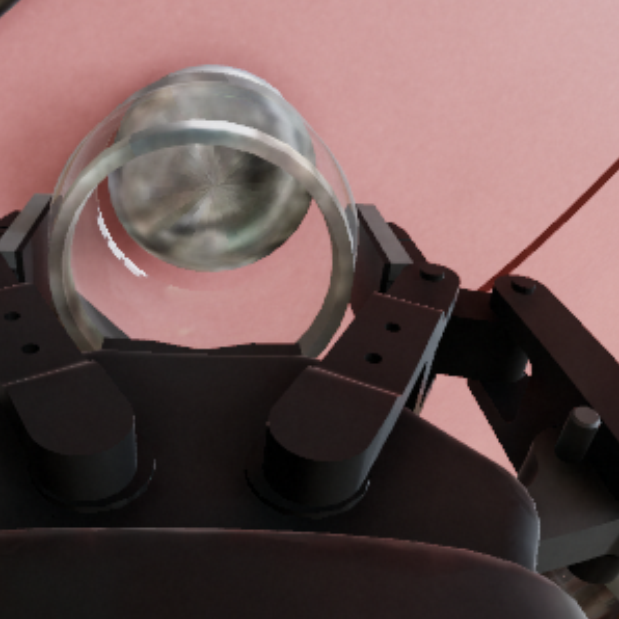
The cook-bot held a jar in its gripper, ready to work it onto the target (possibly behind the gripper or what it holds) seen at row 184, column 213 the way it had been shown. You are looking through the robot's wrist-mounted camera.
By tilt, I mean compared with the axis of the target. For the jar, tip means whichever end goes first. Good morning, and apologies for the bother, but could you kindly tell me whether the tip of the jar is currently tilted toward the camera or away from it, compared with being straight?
Away
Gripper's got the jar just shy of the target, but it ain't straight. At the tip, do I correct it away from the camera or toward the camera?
Toward
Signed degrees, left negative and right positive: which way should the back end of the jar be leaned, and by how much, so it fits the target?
+3°
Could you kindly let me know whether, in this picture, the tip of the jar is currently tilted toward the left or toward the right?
The tip is tilted toward the right.
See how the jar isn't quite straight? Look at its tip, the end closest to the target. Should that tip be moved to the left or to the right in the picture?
Left
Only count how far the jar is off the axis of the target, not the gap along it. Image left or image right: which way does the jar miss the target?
Image left
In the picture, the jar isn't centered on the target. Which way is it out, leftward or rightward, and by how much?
Leftward, 2.9 mm
